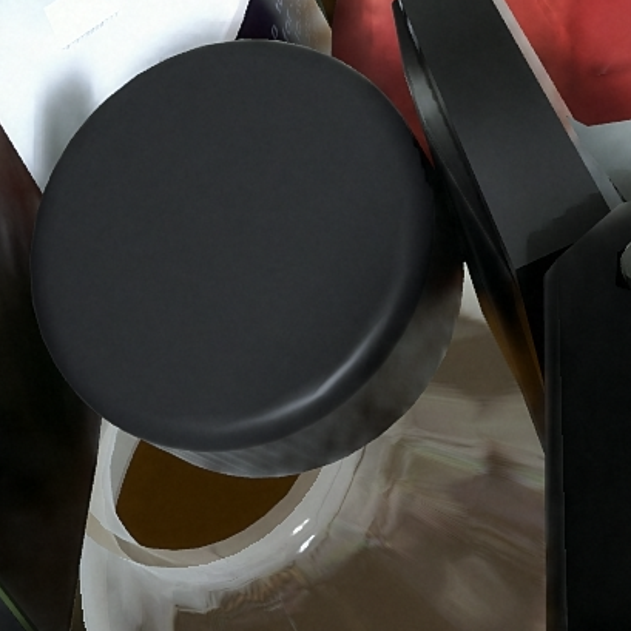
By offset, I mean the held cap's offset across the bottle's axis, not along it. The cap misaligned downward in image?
No

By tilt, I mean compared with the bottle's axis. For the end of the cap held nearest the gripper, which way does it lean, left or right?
right

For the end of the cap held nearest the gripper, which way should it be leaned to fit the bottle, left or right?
left

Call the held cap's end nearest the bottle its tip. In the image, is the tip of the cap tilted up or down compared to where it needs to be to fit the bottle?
up

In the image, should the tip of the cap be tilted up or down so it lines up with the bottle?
down

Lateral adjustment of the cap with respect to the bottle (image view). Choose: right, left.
Left

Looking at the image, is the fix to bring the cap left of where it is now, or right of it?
The fix is to bring it left.

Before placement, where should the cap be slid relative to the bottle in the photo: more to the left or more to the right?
It should be slid more to the left.
